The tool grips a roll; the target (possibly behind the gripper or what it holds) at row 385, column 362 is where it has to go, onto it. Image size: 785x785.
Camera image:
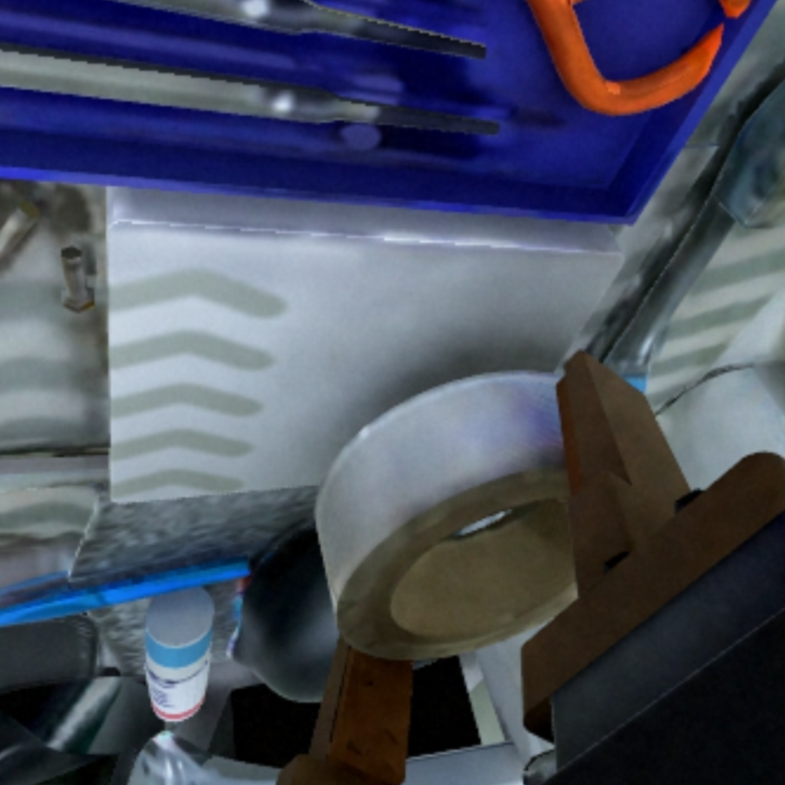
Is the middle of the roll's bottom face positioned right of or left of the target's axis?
Right

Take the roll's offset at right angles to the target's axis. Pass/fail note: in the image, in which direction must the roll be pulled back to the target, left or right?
Left

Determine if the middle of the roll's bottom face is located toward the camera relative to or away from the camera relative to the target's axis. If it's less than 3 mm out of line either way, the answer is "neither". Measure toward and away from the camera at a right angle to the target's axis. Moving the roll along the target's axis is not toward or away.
Away

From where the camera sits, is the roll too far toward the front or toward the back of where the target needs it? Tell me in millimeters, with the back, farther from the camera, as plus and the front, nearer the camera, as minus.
+17 mm

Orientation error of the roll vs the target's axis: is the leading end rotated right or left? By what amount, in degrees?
Left, 2°

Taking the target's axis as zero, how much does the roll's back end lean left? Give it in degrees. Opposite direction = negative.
-2

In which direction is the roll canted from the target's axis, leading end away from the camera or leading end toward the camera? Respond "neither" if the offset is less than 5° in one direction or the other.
Away
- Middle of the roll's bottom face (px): (465,478)
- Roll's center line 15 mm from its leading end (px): (493,550)
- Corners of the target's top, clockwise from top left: (103,220), (633,254), (494,469), (108,507)
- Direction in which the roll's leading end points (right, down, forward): [-0.33, -0.66, 0.67]
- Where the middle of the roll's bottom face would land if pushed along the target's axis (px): (444,414)
